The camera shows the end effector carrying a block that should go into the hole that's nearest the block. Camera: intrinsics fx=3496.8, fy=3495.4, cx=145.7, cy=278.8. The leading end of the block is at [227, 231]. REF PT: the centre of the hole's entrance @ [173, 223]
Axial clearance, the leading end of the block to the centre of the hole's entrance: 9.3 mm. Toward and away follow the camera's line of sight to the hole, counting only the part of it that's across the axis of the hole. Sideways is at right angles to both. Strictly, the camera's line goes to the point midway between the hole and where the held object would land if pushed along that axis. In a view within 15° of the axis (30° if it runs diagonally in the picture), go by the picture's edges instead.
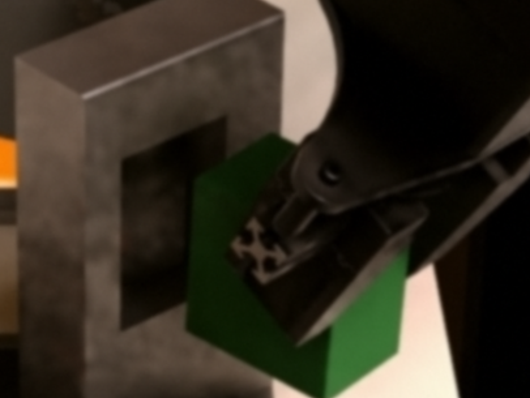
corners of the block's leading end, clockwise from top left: [193, 178], [271, 130], [259, 281], [183, 331]
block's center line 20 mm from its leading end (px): [301, 269]
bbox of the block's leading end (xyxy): [183, 130, 271, 331]
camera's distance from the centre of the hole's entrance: 73.8 cm
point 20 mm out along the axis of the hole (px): [236, 262]
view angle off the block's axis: 60°
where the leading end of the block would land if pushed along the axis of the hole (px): [198, 213]
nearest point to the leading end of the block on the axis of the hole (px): [202, 241]

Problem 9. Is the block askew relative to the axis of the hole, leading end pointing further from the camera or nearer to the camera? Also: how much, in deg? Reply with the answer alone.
nearer, 9°

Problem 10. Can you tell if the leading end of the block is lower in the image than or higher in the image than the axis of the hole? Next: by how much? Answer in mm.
higher, 4.6 mm

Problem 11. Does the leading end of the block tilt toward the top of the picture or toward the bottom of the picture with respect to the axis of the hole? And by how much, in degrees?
down, 4°

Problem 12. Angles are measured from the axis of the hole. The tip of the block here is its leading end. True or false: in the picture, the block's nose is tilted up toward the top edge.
False

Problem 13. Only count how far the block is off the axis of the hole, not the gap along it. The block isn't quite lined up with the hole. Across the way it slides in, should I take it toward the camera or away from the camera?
toward
